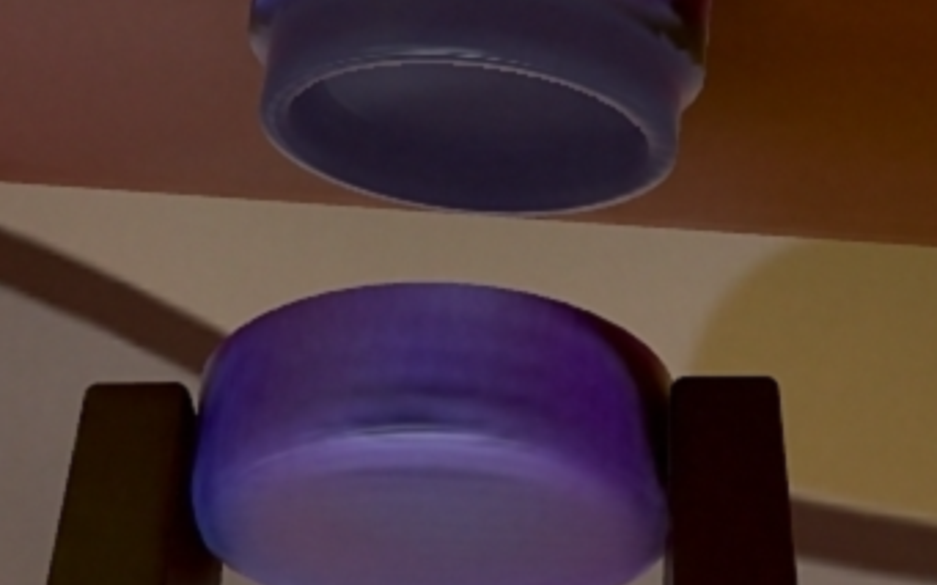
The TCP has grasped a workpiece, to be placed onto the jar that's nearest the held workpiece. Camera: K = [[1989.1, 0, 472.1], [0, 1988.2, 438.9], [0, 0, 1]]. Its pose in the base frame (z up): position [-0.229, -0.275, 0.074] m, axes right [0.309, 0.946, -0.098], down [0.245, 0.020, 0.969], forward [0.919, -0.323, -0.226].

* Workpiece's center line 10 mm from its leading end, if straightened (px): (424, 539)
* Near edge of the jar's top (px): (476, 56)
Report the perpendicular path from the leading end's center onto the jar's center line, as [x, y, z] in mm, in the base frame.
[-3.4, 1.4, 0.0]
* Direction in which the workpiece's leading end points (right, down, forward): [0.02, -0.89, 0.46]
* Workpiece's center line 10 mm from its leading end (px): (434, 529)
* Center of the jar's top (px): (467, 143)
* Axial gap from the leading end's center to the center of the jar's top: 19 mm
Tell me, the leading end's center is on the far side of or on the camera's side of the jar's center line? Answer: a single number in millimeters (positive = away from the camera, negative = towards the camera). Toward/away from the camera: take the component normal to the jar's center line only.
4
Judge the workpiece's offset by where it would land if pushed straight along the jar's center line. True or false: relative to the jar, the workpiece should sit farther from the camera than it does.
False
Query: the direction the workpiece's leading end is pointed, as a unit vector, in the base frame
[0.21, -0.15, -0.97]
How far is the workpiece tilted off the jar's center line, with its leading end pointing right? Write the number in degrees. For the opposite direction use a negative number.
-4
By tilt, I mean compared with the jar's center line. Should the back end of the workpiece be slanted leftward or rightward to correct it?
It should be slanted leftward.
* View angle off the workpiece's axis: 62°
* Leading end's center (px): (438, 406)
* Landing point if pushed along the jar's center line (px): (464, 161)
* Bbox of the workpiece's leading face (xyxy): [199, 282, 674, 507]
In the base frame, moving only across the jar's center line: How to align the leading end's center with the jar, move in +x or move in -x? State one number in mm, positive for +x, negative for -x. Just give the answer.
-3
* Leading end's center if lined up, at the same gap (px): (440, 394)
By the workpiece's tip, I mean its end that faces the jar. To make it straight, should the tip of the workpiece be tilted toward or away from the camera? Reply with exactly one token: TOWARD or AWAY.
TOWARD
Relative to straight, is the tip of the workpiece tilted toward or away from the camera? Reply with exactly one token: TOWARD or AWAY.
AWAY
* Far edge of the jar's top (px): (459, 213)
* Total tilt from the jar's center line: 15°
